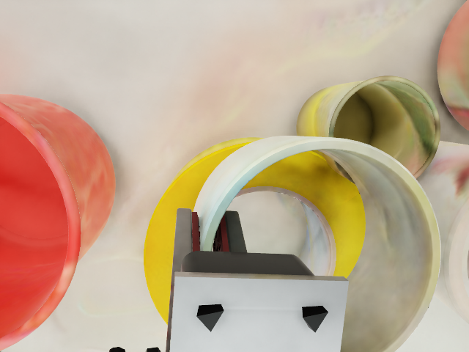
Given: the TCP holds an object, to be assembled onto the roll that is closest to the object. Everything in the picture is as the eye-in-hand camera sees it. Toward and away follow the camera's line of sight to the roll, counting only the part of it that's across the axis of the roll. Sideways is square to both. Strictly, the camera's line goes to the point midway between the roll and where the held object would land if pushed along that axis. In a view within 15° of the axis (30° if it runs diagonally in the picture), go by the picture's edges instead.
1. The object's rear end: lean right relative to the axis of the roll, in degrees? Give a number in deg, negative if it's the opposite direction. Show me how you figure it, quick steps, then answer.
Leading end at [285, 229]
50 mm back along its center line: [321, 262]
If it were straight, that would be at [311, 269]
The difference has a component of 12.5 px right
At about 2.74 px/mm, that's 12.5 / 2.74 = 4.6 mm
Its rear end leans asin(4.6 / 50) = 5° that way, so its leading end points left
Final answer: 5
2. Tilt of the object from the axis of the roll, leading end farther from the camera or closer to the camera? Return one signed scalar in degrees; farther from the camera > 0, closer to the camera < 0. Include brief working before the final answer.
Leading end at [285, 229]
50 mm back along its center line: [321, 262]
If it were straight, that would be at [311, 269]
The difference has a component of 2.4 px closer to the camera
At about 2.55 px/mm, that's 2.4 / 2.55 = 0.9 mm
Its rear end leans asin(0.9 / 50) = 1° that way, so its leading end points farther from the camera
Final answer: 1
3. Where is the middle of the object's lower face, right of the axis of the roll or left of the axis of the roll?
Right
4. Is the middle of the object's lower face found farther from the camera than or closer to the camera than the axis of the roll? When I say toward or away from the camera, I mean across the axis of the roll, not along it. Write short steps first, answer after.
Leading end at [285, 229], roll at [263, 259]
Gap along the axis ≈ 32.9 mm
Pushed straight on, it lands at [273, 212]
Its miss has a component of 37.2 px closer to the camera
Scale that way ≈ 1.68 px/mm
Offset = 37.2 / 1.68 = 22.1 mm
Final answer: Closer
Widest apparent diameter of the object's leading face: 187 px
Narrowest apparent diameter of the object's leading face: 177 px
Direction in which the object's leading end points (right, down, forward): [-0.15, -0.11, 0.98]
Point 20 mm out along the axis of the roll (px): [268, 273]
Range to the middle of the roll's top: 24.2 cm
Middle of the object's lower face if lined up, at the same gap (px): [272, 283]
